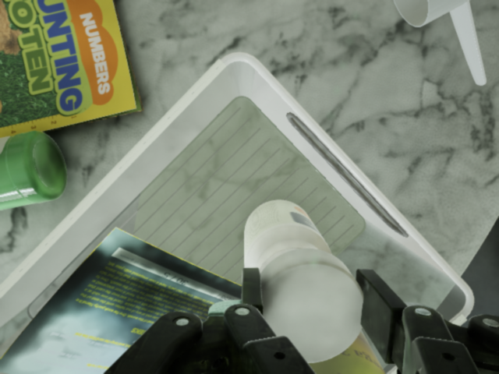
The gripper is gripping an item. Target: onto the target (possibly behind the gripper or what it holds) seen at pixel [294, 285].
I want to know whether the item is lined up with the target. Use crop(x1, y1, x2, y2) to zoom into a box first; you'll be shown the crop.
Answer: crop(200, 174, 400, 374)
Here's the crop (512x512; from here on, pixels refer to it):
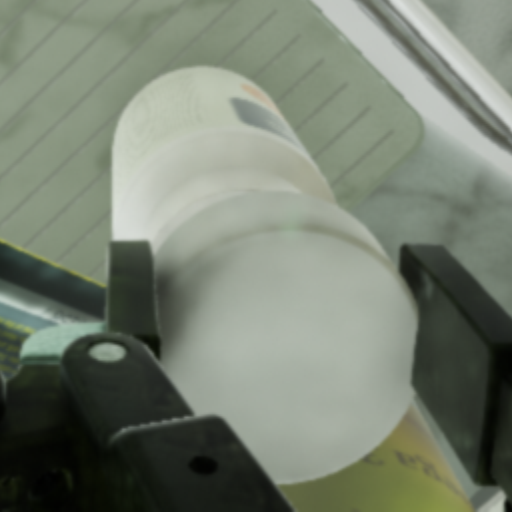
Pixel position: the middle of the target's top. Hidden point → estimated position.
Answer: (241, 285)
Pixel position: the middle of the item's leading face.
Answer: (266, 313)
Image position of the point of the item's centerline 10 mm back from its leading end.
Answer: (277, 342)
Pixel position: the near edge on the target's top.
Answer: (210, 193)
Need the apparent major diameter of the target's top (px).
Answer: 204
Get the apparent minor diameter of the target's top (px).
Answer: 187
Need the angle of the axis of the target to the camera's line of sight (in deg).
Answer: 26
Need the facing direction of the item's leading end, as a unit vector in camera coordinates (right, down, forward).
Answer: [-0.03, -0.19, 0.98]
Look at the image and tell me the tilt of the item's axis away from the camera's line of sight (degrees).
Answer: 29
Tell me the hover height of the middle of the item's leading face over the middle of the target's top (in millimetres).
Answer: 21
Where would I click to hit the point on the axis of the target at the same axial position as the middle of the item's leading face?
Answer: (257, 336)
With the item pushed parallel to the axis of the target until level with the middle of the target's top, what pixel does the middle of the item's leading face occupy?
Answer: (249, 265)
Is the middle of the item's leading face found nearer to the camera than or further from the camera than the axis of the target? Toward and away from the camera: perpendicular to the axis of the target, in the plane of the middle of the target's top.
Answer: nearer
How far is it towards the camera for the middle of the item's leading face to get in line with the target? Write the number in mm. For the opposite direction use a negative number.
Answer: -4
